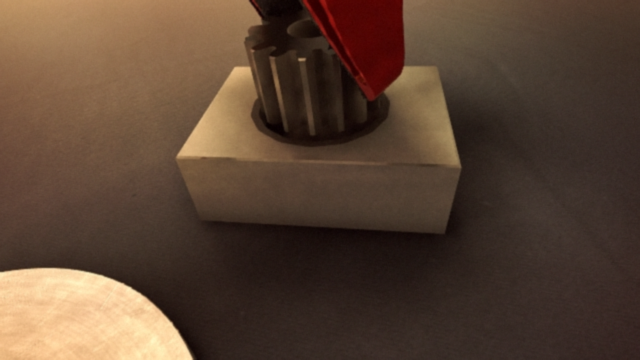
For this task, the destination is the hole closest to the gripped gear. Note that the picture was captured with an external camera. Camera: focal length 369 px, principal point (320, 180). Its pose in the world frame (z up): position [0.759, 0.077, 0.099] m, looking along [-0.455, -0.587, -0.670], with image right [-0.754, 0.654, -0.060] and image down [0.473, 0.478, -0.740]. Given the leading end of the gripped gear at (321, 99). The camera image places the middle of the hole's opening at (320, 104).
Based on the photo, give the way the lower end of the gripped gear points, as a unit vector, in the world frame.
[-0.05, 0.01, -1.00]
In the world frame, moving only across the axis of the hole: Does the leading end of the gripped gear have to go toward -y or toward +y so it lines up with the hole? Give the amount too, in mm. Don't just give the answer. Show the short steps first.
Move to the right ≈ -0.6 mm, along [-0.78, 0.63, 0.00]
Move away from the viewer ≈ 2.0 mm, along [-0.63, -0.78, 0.00]
y: -0.6 × 0.63 + 2.0 × -0.78 = -1.9 mm
Answer: 1.9 mm -y
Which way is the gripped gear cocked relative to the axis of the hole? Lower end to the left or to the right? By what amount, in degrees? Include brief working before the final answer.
Lower end at (321, 99)
20 mm back along its center line: (314, 43)
If it were straight, that would be at (317, 43)
The difference has a component of 2.8 px to the left
At about 3.18 px/mm, that's 2.8 / 3.18 = 0.9 mm
Its tail end leans asin(0.9 / 20) = 3° that way, so its lower end points to the right
Answer: 3° right
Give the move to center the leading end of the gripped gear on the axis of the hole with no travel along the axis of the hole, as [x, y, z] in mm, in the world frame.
[-0.8, -1.9, 0.0]
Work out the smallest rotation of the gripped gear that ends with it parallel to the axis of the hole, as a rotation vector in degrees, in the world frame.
[-1, -3, 0]
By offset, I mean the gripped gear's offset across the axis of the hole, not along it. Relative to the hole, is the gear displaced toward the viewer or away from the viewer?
Toward the viewer
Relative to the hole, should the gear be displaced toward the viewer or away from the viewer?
Away from the viewer
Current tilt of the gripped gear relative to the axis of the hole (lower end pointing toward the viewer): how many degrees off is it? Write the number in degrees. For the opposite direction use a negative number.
-1
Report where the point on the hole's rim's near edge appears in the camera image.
(322, 141)
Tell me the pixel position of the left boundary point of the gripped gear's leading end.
(261, 105)
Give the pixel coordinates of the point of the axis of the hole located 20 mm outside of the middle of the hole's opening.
(316, 51)
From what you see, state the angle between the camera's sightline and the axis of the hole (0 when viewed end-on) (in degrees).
59
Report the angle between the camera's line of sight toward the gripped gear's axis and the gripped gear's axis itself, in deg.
59
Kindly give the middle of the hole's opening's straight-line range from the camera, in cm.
13.6 cm
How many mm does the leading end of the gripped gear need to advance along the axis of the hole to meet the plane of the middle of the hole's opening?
3.4 mm
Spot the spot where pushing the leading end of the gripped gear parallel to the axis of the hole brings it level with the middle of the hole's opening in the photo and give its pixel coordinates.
(321, 107)
